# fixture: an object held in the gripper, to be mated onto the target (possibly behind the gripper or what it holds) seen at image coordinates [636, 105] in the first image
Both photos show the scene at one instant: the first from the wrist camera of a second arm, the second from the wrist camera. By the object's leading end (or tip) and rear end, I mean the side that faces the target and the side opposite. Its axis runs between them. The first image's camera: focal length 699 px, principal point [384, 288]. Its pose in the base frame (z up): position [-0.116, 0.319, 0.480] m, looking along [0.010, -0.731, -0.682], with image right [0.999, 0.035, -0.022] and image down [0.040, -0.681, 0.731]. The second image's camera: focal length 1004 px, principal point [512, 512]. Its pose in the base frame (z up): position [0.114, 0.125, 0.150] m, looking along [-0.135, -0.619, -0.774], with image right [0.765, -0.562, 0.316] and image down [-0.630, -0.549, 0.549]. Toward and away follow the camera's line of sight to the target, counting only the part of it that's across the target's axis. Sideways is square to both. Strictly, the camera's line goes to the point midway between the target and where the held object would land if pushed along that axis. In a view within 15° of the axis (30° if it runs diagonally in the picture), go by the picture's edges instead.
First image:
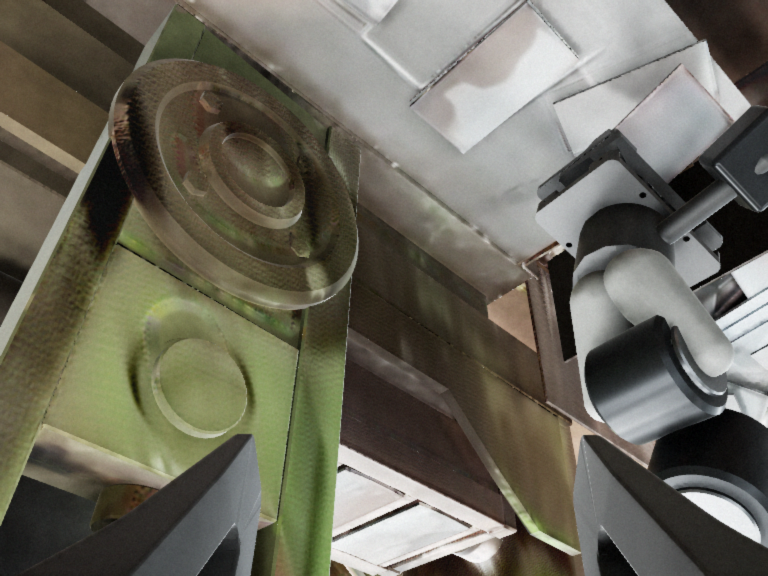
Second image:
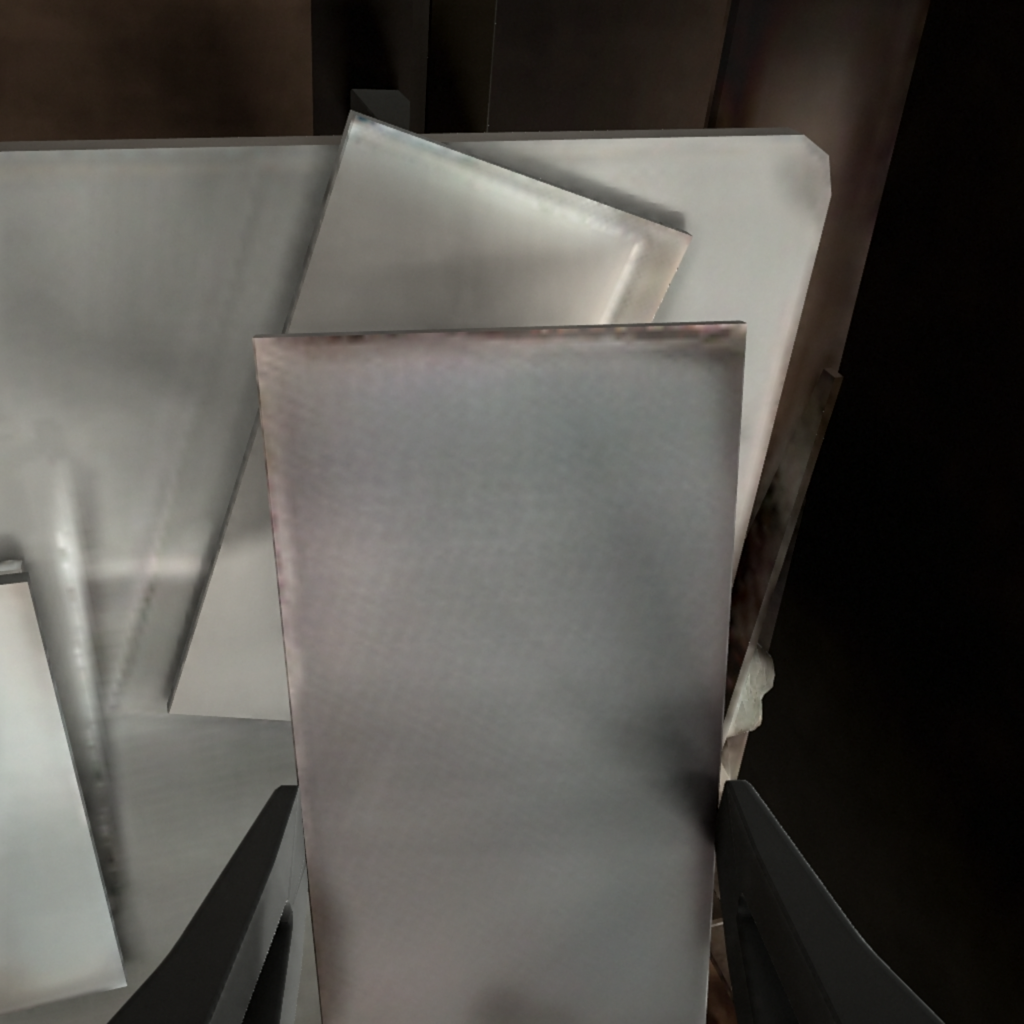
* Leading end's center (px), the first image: [644, 152]
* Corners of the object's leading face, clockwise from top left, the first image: [557, 182], [680, 62], [734, 121], [611, 232]
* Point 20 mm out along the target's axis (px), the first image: [642, 119]
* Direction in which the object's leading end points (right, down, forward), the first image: [0.02, -0.44, 0.90]
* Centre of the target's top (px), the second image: [415, 488]
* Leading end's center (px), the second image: [510, 728]
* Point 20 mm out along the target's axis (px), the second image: [445, 554]
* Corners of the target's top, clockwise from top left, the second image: [352, 111], [696, 235], [456, 731], [165, 714]
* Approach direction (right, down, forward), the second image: [-0.32, -0.55, 0.77]
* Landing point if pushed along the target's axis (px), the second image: [420, 524]
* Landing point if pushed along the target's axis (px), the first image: [628, 112]
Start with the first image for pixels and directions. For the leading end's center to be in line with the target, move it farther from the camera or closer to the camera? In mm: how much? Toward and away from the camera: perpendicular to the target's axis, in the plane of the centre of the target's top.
Closer, 3.3 mm
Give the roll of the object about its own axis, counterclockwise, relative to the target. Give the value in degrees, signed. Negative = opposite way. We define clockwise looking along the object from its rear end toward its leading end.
21
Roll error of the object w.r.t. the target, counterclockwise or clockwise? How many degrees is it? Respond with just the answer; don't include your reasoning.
Counterclockwise, 21°
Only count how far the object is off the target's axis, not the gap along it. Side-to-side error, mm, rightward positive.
-7.3 mm
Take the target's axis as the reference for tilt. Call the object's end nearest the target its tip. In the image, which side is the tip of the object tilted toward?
Left
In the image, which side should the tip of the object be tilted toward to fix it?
Right
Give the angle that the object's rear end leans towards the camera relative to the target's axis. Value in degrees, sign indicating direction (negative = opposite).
18
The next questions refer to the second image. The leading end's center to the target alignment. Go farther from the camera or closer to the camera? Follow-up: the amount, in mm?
Closer, 7.8 mm
